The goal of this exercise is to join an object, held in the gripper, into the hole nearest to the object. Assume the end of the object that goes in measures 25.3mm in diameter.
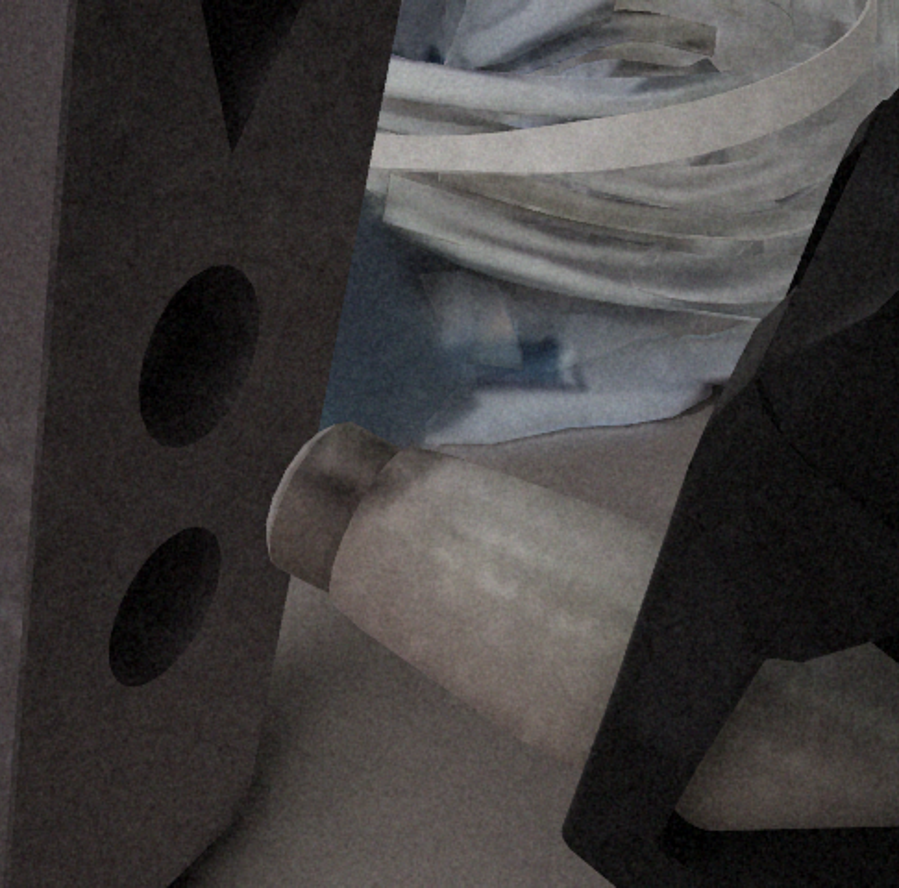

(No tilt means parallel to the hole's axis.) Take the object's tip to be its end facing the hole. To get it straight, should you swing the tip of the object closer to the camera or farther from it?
farther
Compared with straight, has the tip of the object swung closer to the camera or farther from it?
closer
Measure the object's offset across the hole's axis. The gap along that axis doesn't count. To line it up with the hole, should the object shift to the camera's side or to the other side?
the other side
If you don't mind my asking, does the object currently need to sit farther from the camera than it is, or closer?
farther
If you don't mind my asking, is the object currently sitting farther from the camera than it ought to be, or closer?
closer
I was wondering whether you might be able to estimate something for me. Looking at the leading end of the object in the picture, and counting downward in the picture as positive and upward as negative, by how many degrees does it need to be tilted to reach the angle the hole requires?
+3°
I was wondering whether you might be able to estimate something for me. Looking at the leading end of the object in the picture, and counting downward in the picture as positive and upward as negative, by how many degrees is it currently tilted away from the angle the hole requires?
-3°
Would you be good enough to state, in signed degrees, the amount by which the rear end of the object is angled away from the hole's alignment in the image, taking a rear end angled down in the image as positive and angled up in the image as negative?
+3°
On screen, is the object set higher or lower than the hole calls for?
lower
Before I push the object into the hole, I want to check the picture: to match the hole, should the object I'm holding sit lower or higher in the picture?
higher
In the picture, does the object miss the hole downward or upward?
It misses downward in the picture.
